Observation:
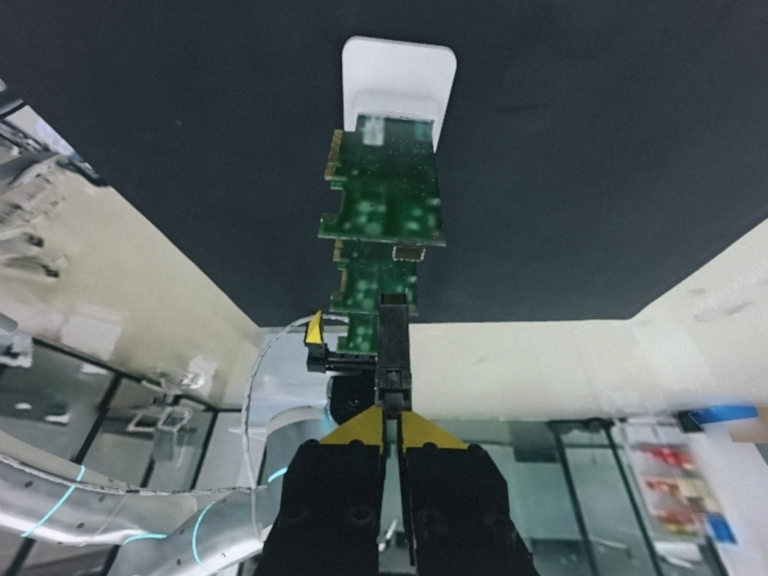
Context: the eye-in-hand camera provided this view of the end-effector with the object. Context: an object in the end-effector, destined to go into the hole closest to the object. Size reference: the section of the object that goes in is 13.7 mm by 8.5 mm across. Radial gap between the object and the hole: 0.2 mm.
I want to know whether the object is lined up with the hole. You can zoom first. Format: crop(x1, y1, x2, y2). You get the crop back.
crop(260, 180, 490, 410)
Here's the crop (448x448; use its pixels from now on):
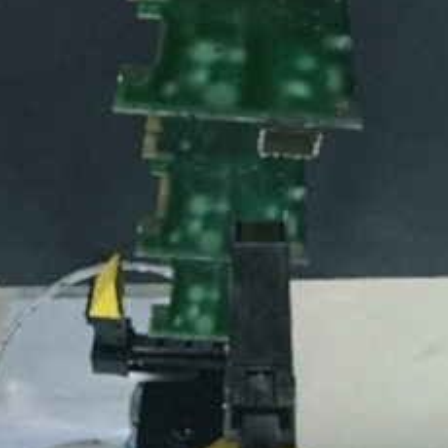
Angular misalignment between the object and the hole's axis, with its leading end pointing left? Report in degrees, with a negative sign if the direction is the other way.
0
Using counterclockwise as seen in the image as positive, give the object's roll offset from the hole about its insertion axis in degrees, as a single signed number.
7
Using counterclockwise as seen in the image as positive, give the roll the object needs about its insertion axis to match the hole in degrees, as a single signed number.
-7
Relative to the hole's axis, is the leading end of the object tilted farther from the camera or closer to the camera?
farther
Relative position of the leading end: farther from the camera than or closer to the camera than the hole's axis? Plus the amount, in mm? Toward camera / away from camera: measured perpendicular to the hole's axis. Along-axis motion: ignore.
5.2 mm farther
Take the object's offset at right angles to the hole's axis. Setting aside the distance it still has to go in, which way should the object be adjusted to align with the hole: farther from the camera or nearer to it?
Nearer
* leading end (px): (260, 218)
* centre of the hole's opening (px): (289, 143)
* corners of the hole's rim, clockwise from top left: (264, 129), (319, 133), (312, 157), (260, 153)
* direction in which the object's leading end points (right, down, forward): [0.02, -0.79, 0.61]
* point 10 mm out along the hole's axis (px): (290, 174)
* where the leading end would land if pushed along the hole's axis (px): (261, 156)
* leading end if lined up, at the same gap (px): (291, 207)
